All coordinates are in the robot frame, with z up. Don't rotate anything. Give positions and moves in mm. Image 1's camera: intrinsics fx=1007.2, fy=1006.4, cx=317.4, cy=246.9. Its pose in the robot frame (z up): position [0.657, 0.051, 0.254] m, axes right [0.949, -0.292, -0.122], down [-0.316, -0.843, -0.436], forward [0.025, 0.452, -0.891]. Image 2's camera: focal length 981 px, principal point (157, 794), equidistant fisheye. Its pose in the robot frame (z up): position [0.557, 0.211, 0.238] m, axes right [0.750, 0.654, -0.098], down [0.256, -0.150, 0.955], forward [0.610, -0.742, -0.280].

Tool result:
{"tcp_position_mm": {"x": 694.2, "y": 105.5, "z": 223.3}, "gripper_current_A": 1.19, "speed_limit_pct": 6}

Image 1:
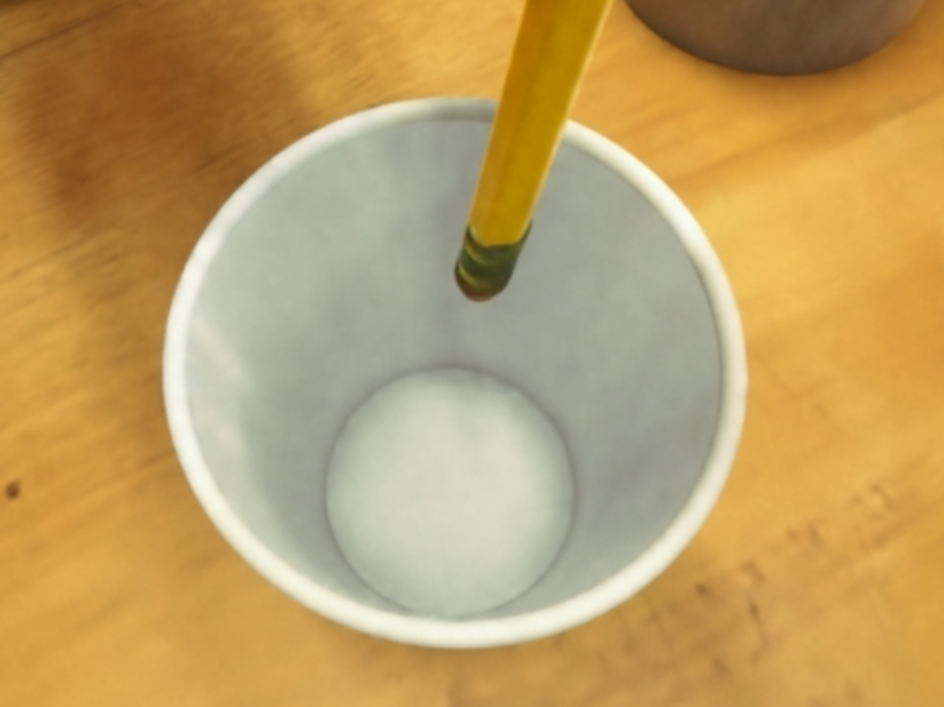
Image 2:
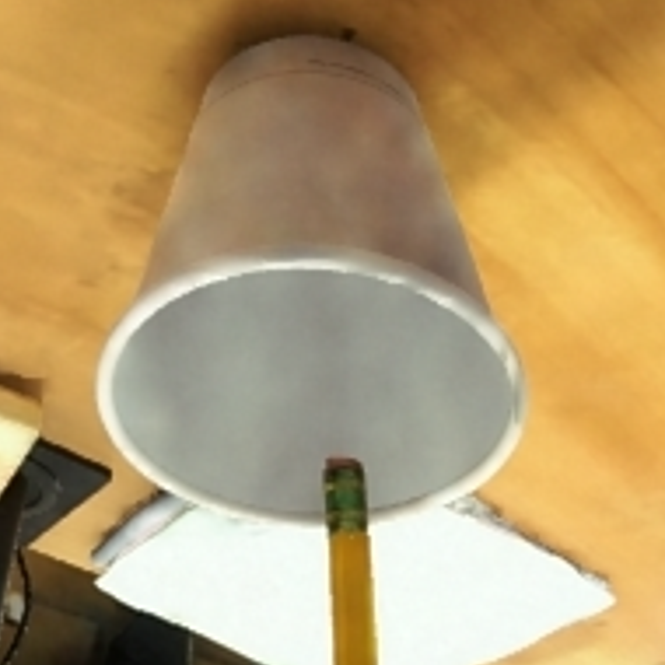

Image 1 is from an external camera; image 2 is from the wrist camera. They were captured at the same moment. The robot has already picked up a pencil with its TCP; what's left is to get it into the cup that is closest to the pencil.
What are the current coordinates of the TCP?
{"x": 694.2, "y": 105.5, "z": 223.3}

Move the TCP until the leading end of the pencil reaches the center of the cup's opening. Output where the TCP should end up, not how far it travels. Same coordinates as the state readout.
{"x": 687.3, "y": 102.7, "z": 215.1}
